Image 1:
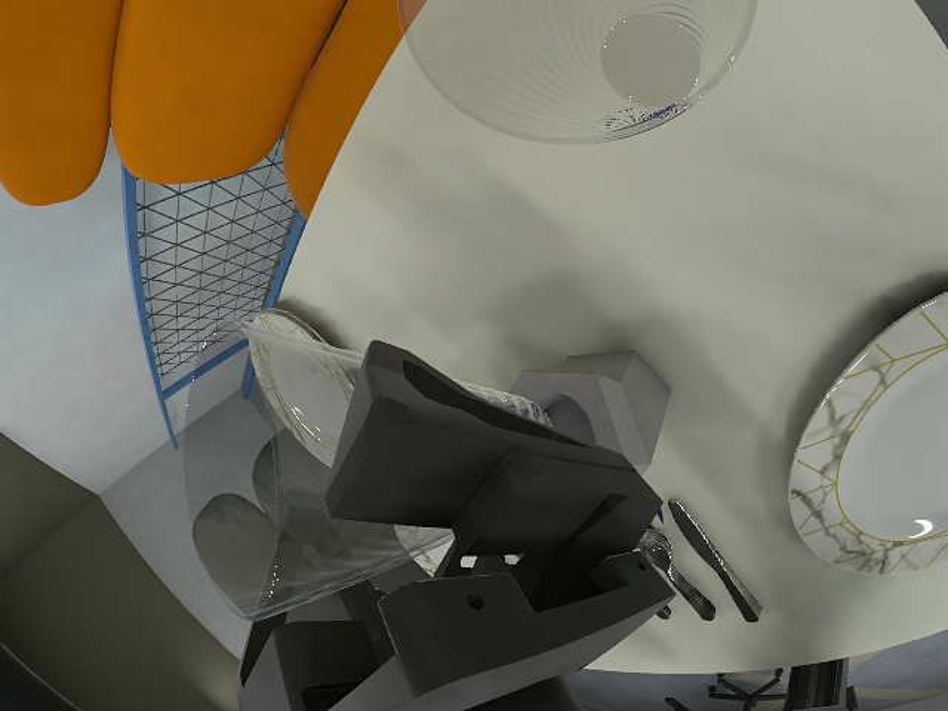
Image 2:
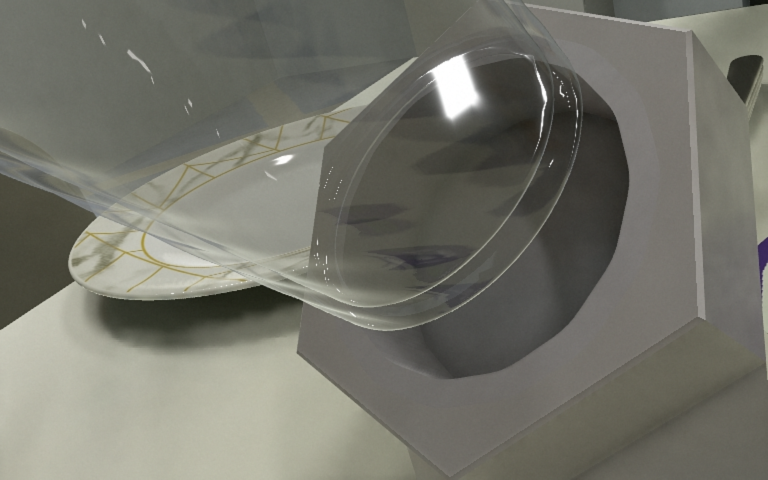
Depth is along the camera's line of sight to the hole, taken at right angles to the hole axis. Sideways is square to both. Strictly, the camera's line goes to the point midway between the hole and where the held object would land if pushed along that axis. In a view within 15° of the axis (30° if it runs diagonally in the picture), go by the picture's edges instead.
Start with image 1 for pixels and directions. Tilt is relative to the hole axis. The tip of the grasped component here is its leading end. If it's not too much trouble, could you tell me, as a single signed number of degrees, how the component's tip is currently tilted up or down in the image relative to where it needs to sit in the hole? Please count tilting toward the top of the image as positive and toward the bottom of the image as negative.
+7°

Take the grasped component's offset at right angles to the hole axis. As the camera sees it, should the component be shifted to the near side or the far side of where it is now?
the near side

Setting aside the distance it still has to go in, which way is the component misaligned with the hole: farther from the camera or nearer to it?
Farther

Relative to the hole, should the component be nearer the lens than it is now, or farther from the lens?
Nearer

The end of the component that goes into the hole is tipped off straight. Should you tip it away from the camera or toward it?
toward

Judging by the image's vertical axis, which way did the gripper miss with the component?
Down

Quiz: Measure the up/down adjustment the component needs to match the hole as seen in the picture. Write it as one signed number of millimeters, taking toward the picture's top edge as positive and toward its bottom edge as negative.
+1.0 mm
